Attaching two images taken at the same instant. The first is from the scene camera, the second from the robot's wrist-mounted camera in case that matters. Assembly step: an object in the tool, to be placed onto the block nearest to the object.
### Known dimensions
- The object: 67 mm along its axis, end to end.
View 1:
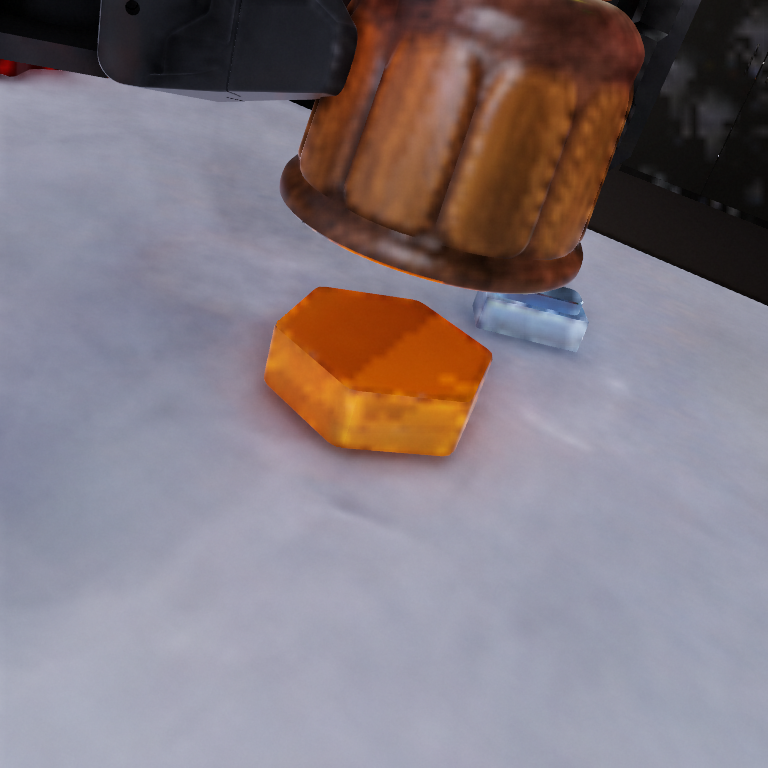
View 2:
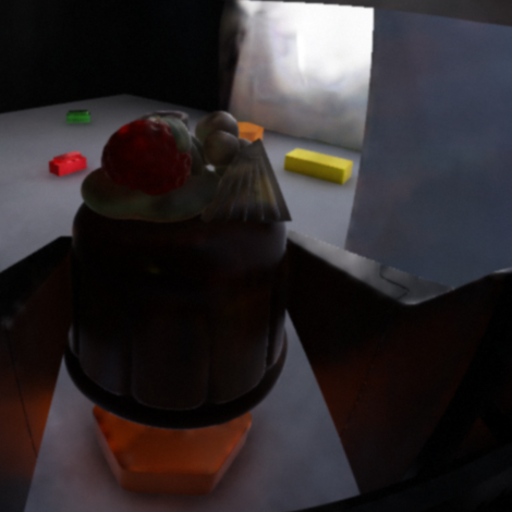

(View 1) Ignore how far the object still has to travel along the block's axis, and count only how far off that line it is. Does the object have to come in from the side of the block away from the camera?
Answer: No

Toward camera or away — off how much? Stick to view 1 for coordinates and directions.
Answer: 3.2 mm toward the camera.

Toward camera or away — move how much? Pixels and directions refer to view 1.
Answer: 3.2 mm away from the camera.

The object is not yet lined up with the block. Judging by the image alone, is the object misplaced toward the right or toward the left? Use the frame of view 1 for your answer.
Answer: Toward the right
